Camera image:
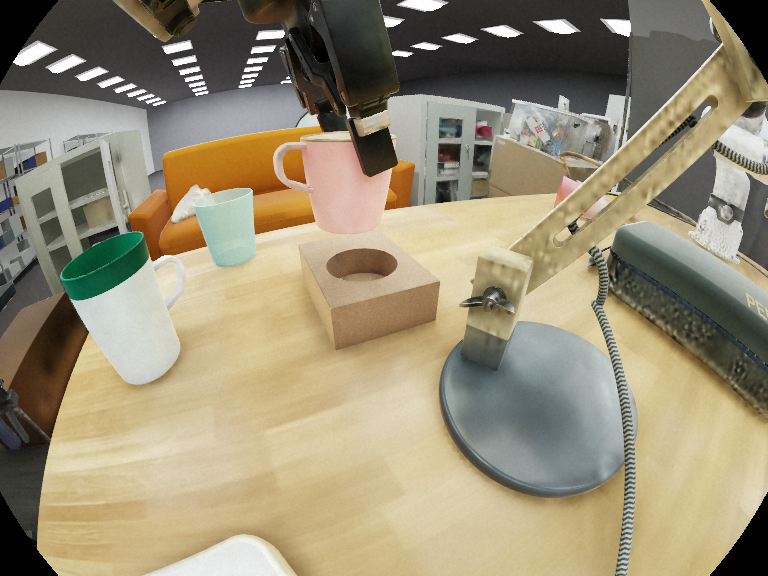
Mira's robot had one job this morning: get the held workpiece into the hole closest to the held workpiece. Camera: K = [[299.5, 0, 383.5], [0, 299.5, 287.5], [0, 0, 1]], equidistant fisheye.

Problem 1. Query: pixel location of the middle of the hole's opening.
(361, 263)
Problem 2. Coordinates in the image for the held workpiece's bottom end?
(348, 222)
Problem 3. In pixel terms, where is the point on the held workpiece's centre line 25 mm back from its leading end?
(348, 190)
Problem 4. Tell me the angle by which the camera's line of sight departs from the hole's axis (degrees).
63
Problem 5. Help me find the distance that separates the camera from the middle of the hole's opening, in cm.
25.4 cm
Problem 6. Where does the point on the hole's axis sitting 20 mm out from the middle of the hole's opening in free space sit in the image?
(361, 241)
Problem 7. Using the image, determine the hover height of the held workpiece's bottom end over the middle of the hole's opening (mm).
40
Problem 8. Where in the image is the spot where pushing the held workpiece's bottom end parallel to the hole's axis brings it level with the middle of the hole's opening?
(351, 268)
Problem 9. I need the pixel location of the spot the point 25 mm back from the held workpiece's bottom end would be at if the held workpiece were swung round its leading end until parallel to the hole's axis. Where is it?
(347, 190)
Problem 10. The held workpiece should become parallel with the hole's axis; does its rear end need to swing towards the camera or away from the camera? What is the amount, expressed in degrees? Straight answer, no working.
2° away
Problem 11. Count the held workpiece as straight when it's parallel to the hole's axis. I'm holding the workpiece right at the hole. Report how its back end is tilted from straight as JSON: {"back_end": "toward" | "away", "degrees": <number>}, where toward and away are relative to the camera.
{"back_end": "toward", "degrees": 2}
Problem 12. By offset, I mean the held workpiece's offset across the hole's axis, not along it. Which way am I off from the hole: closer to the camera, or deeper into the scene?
Closer to the camera.
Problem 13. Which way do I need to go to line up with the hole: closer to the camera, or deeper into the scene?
Deeper into the scene.
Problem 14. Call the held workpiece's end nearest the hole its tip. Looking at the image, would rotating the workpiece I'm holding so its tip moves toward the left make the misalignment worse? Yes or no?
Yes
